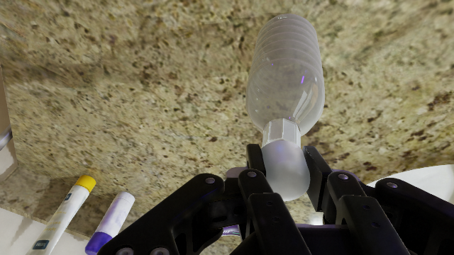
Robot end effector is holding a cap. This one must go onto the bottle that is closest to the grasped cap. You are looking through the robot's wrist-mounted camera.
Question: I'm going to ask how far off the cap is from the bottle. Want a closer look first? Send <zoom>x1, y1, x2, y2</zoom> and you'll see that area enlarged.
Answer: <zoom>230, 120, 330, 220</zoom>
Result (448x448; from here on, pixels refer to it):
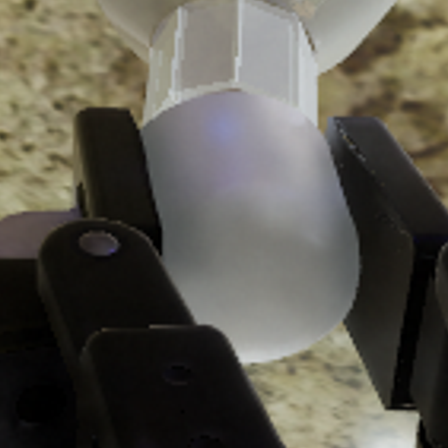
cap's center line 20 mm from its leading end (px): (248, 281)

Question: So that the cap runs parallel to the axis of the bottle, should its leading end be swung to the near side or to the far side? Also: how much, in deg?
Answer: near side, 9°

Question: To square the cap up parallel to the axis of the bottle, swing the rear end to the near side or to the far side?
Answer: far side

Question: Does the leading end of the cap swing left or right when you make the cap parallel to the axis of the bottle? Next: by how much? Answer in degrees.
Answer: right, 11°

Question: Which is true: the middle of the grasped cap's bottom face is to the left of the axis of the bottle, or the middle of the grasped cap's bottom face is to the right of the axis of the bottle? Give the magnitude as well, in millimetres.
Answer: 0 mm
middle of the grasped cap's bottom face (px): (223, 178)
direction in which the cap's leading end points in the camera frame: [0.01, -0.52, 0.85]
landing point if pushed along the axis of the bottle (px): (225, 153)
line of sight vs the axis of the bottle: 45°
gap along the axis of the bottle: 5 mm

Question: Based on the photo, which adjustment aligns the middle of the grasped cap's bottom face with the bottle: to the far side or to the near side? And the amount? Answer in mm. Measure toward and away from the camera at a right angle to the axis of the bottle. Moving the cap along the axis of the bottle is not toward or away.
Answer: near side, 2 mm

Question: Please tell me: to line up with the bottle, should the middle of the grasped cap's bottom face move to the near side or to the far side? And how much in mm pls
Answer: near side, 2 mm
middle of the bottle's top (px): (228, 143)
